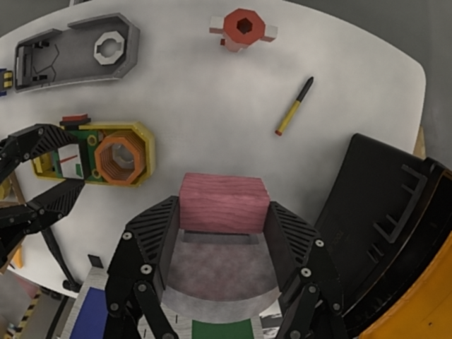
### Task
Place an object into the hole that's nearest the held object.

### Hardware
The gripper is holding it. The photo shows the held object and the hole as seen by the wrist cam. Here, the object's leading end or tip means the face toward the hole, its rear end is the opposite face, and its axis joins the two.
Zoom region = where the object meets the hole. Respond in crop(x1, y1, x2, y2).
crop(130, 140, 280, 290)
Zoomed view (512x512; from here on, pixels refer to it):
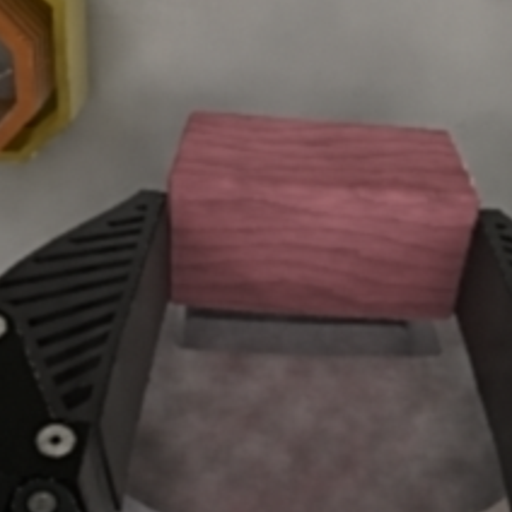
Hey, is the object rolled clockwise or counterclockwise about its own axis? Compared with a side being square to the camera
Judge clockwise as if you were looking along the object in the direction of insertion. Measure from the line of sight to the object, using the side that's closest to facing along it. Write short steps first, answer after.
Across its leading end, its midline runs from (178, 263) to (439, 279)
Square to the camera, that would run from (180, 257) to (441, 286)
So it's rolled about 5° counterclockwise
Answer: counterclockwise
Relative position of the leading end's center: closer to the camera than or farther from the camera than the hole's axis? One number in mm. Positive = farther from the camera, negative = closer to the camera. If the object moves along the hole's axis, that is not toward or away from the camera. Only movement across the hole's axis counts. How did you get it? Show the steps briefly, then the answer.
Leading end at (310, 273), hole at (306, 309)
Gap along the axis ≈ 14.4 mm
Pushed straight in, it lands at (305, 318)
Its miss has a component of 9.6 px closer to the camera
Scale that way ≈ 2.45 px/mm
Offset = 9.6 / 2.45 = 3.9 mm
Answer: -3.9
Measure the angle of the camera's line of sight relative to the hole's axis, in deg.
51
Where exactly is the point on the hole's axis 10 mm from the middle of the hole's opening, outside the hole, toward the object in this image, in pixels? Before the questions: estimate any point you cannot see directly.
(310, 278)
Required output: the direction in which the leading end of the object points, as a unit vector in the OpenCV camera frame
[-0.10, 0.92, 0.38]
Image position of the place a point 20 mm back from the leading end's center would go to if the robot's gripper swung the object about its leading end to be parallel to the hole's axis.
(319, 204)
